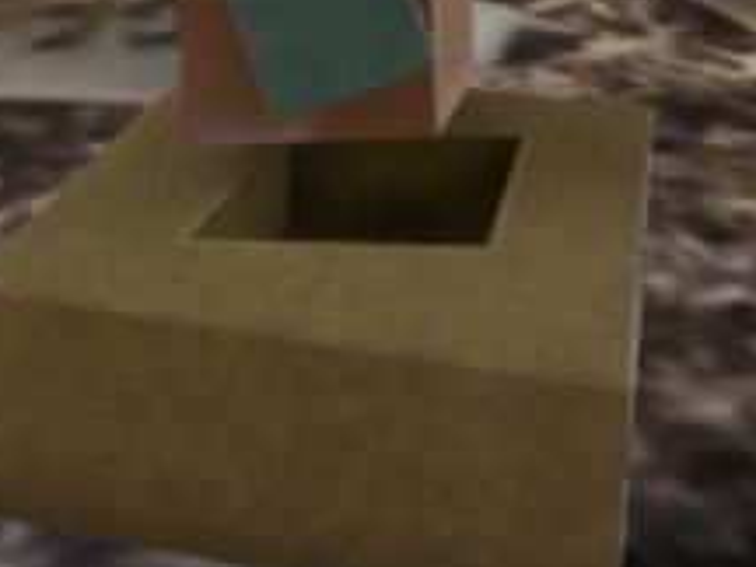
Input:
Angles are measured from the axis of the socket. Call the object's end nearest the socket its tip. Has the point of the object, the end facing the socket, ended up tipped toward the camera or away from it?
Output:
Toward the camera
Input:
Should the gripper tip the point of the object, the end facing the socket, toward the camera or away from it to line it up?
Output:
Away from it
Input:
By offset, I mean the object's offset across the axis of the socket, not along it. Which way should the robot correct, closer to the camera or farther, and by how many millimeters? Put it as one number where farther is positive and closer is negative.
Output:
-17.6 mm
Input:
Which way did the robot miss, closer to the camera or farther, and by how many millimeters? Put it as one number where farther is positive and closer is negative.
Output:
+17.6 mm
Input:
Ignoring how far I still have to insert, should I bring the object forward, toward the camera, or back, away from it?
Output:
I should bring it forward.
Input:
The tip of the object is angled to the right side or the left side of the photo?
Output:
It is angled to the right side.
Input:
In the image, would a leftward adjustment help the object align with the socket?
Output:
No
